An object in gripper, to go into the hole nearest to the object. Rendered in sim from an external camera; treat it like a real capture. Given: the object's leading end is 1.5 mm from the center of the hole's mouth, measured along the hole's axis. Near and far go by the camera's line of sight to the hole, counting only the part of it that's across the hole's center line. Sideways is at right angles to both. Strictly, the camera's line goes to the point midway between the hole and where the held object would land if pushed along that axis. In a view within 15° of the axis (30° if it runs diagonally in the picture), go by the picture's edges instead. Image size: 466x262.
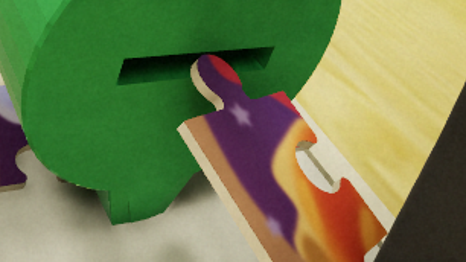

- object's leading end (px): (201, 57)
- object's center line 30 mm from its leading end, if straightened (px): (307, 190)

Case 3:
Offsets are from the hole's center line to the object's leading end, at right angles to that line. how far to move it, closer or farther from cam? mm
farther, 3.3 mm

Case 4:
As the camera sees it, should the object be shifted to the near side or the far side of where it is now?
the far side
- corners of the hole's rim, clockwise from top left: (124, 58), (275, 46), (264, 69), (115, 85)

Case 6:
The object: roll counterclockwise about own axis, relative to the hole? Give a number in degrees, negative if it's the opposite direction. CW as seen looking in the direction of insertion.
-11

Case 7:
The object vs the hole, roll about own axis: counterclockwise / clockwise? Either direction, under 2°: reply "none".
clockwise
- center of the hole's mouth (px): (201, 64)
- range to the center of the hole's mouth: 10.8 cm

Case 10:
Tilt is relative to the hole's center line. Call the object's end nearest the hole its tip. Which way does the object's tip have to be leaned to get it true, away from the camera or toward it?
Away

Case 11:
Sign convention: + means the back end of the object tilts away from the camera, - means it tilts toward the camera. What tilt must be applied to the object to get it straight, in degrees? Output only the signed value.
-20
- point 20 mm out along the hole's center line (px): (263, 144)
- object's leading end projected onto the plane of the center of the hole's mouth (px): (197, 52)
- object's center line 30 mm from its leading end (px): (306, 210)
